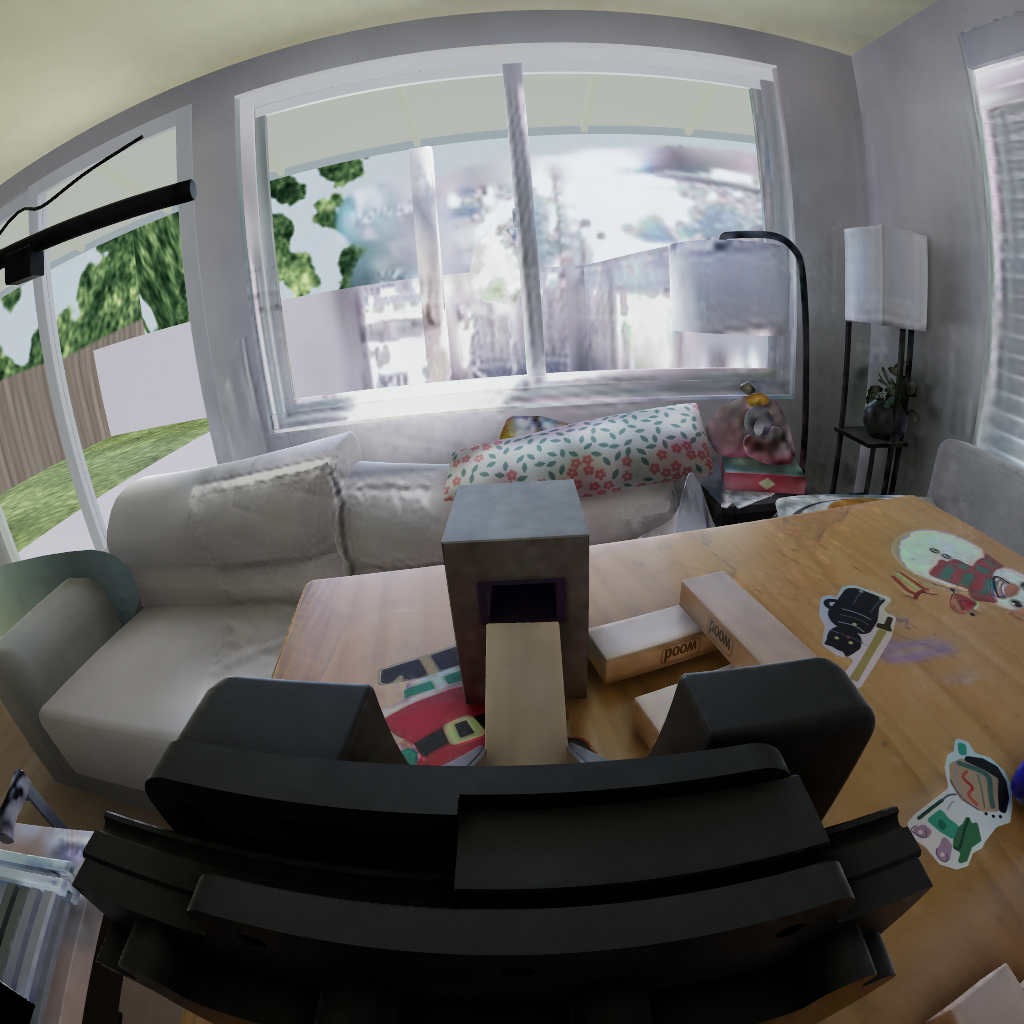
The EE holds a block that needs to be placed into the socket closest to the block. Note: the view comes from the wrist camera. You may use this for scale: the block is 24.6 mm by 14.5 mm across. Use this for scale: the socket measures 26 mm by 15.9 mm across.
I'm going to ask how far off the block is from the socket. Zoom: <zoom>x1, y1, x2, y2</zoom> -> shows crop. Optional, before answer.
<zoom>330, 520, 650, 840</zoom>
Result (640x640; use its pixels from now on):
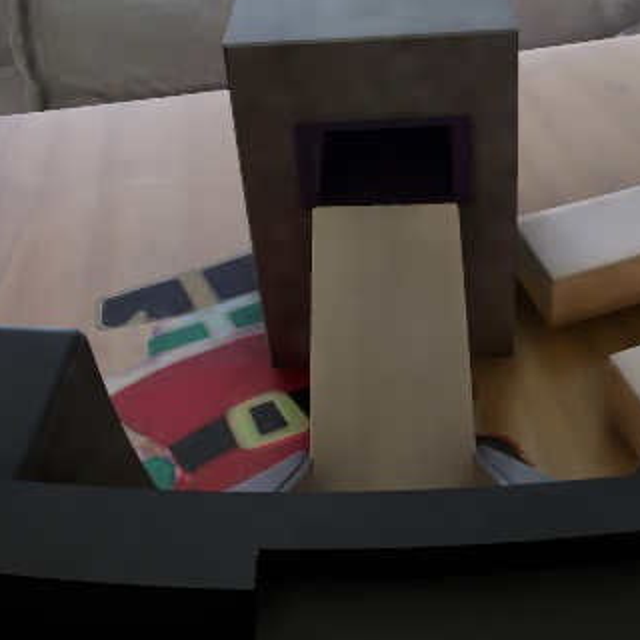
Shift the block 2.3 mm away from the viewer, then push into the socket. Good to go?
No. That move goes the wrong way. Swing the block's back end 24° toward the viewer, pivoting on its leading end. Twist it 2° anticlockwise, as seen from its back end. Move the block 2.3 mm toward the viewer. Then slide it straight in.
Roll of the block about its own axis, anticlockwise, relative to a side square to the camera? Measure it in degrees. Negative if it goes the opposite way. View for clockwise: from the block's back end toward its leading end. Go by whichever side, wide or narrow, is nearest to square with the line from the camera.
-1
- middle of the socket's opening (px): x=384, y=164
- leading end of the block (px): x=385, y=224
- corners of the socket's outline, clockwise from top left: x=311, y=131, x=453, y=124, x=455, y=196, x=318, y=202
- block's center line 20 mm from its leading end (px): x=388, y=328
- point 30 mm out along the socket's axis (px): x=385, y=265
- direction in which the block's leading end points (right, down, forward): [-0.02, -0.73, 0.68]
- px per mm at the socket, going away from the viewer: 4.5
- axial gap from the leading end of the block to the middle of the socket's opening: 15.6 mm
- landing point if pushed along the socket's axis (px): x=384, y=175
